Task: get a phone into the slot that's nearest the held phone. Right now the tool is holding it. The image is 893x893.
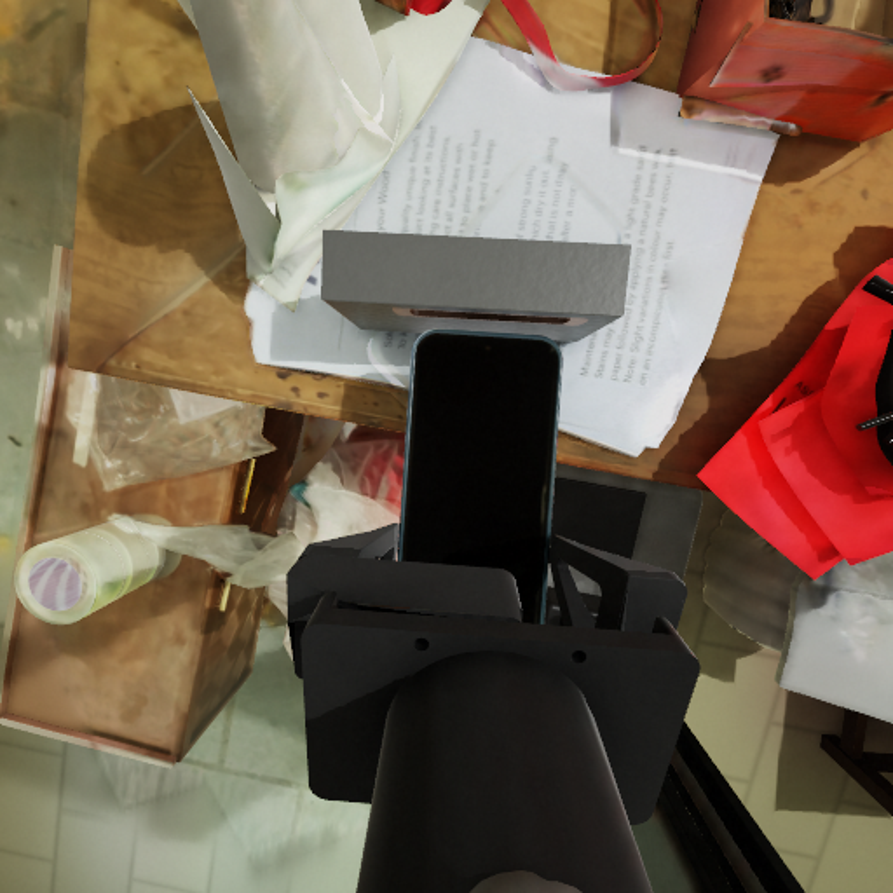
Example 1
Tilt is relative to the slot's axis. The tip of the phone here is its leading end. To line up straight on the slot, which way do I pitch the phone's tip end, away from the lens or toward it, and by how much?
Toward the lens, 5°

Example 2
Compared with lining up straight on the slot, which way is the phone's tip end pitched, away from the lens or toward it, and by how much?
Away from the lens, 5°

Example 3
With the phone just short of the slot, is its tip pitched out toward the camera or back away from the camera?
Back away from the camera
